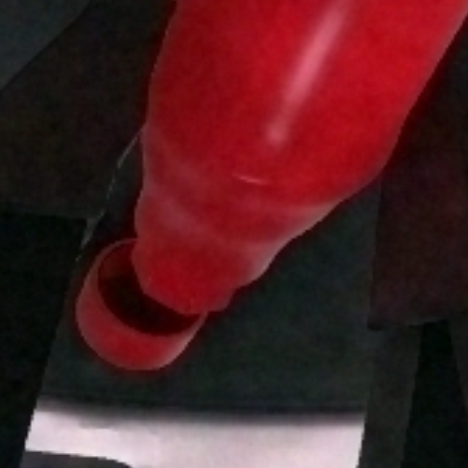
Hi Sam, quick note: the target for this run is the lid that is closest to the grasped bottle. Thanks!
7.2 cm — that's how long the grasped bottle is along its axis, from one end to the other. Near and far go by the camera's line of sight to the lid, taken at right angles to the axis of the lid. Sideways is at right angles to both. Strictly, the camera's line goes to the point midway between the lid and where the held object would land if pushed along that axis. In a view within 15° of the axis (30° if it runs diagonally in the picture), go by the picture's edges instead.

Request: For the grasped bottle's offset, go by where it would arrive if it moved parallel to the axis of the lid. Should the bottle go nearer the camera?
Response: No
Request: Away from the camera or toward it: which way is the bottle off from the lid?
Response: toward
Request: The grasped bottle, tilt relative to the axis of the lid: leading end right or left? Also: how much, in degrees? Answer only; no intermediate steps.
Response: 3° right
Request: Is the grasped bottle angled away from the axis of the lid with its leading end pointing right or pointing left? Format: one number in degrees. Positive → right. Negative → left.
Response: 3
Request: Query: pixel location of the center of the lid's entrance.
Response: (151, 286)
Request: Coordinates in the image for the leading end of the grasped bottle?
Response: (185, 268)
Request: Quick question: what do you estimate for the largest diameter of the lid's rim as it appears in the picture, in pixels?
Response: 107
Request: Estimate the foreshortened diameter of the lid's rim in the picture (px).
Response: 83
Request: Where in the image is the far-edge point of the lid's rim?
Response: (173, 252)
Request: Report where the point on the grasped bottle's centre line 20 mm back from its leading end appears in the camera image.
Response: (231, 175)
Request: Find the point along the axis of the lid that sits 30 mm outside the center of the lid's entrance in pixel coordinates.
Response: (218, 172)
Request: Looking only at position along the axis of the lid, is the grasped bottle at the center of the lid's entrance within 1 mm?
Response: No
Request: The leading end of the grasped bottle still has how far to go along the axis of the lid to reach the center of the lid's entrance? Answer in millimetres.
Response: 18 mm
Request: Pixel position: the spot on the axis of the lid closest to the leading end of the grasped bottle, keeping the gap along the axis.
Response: (187, 224)
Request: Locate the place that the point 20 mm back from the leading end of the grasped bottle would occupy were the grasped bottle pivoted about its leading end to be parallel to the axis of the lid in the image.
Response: (240, 180)
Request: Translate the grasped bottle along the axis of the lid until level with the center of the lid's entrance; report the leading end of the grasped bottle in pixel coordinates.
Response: (148, 328)
